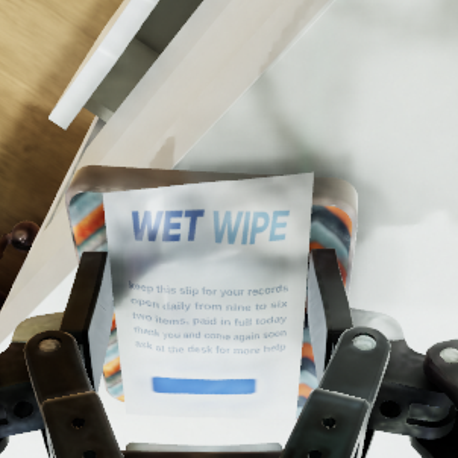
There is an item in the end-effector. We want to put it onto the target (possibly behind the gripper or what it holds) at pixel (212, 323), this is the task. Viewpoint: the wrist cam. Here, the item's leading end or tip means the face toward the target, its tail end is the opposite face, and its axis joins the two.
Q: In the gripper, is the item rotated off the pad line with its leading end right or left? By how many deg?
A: Hard to tell from this view: probably between 27° left and 7° right. A closer look or another angle would help.

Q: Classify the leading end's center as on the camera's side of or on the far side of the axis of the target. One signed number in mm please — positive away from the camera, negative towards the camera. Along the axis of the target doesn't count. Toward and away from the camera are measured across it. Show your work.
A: Leading end at (209, 312), target at (212, 323)
Gap along the axis ≈ 10.1 mm
Pushed straight on, it lands at (214, 286)
Its miss has a component of 36.6 px towards the camera
Scale that way ≈ 2.18 px/mm
Offset = 36.6 / 2.18 = 16.8 mm
=> -16.8

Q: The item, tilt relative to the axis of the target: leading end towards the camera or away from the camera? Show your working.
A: If it were straight, the item would be seen about 49° from end-on
It's seen about 38° from end-on
Its tail end leans 49 - 38 = 11° towards the camera, so its leading end points away from the camera
=> away

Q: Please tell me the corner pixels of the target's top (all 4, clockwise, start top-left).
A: (59, 185), (360, 202), (330, 423), (106, 402)

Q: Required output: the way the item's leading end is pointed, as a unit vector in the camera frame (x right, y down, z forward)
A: [0.11, -0.37, 0.92]
